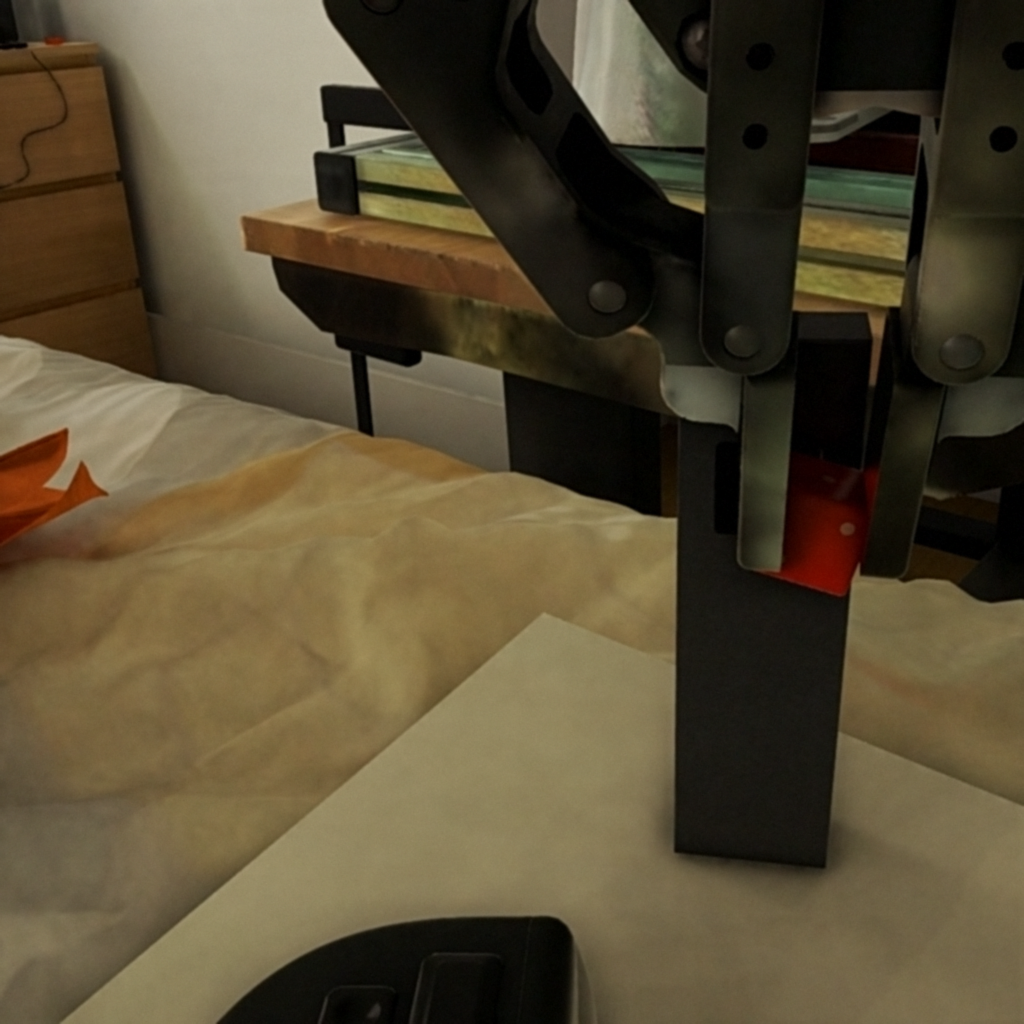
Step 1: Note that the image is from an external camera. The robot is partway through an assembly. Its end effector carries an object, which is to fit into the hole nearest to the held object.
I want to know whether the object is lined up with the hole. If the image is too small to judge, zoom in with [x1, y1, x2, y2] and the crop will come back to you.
[550, 350, 930, 730]
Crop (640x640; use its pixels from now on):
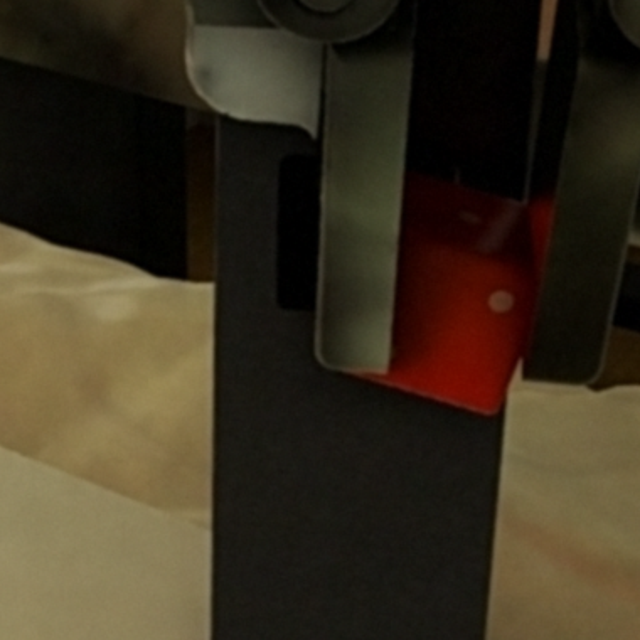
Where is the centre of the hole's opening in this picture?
(365, 237)
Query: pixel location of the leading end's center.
(442, 252)
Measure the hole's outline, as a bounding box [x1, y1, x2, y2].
[274, 154, 461, 318]
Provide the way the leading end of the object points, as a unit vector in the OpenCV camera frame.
[0.23, -0.44, 0.87]
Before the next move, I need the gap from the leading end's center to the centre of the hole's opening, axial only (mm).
4.2 mm
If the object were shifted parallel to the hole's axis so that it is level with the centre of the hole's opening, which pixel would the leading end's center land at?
(441, 234)
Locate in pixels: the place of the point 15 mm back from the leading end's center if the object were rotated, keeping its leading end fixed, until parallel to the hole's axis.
(445, 322)
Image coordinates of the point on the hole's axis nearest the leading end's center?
(364, 254)
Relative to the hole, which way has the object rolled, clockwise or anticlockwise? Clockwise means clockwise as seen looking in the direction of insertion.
clockwise
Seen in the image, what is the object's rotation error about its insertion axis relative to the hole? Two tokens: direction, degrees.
clockwise 15
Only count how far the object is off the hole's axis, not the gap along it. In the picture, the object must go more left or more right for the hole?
More left
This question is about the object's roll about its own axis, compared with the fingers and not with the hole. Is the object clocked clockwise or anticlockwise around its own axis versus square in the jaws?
clockwise
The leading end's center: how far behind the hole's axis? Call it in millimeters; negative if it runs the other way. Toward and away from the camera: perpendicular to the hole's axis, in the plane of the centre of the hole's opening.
-0.2
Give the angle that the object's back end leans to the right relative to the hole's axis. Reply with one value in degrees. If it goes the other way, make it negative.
-1
